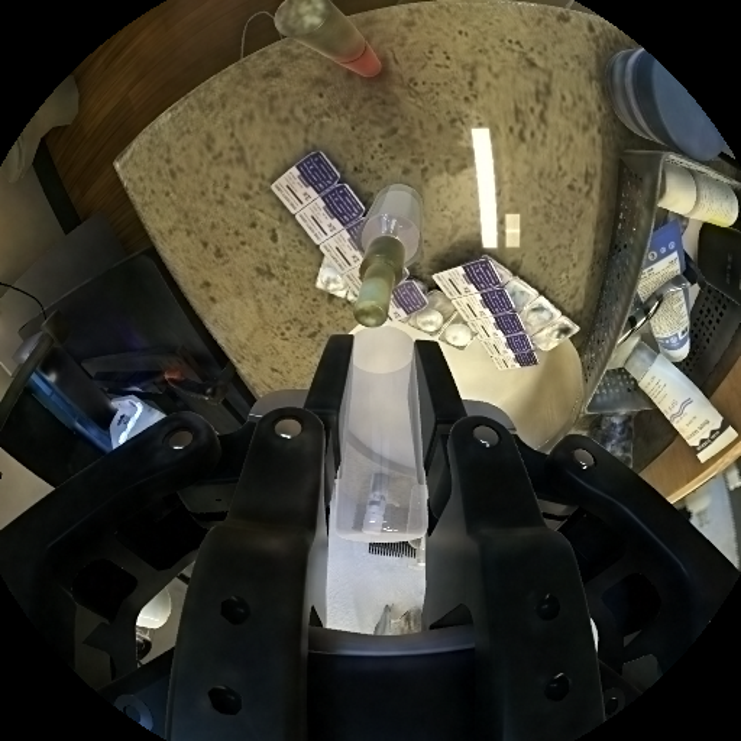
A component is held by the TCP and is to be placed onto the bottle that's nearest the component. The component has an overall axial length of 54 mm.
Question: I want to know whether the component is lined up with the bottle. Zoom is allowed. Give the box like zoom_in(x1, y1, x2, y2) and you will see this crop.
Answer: zoom_in(250, 250, 480, 480)
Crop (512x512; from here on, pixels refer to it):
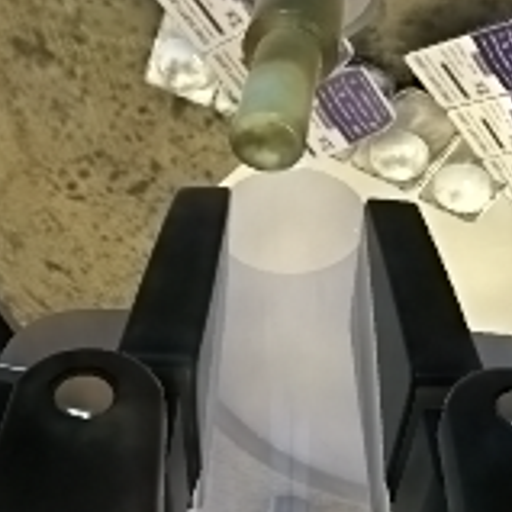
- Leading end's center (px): [290, 224]
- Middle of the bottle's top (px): [266, 146]
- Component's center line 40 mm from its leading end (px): [290, 504]
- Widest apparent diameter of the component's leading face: 153 px
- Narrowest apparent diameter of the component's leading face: 106 px
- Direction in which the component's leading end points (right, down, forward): [0.02, -0.76, 0.65]
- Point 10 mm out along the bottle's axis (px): [254, 189]
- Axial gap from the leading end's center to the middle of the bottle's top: 14.0 mm
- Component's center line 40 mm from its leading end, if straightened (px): [234, 499]
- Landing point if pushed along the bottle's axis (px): [302, 160]
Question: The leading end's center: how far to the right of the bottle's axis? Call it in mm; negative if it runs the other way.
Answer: 6.0
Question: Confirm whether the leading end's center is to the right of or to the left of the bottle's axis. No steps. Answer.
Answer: Right
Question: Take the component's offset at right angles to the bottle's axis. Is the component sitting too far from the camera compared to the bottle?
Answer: Yes
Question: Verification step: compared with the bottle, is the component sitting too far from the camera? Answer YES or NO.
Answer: YES
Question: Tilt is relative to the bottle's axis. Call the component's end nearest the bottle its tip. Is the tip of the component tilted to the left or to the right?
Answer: The tip is tilted to the left.
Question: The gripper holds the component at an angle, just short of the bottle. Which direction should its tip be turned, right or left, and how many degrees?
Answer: Right, 8 degrees
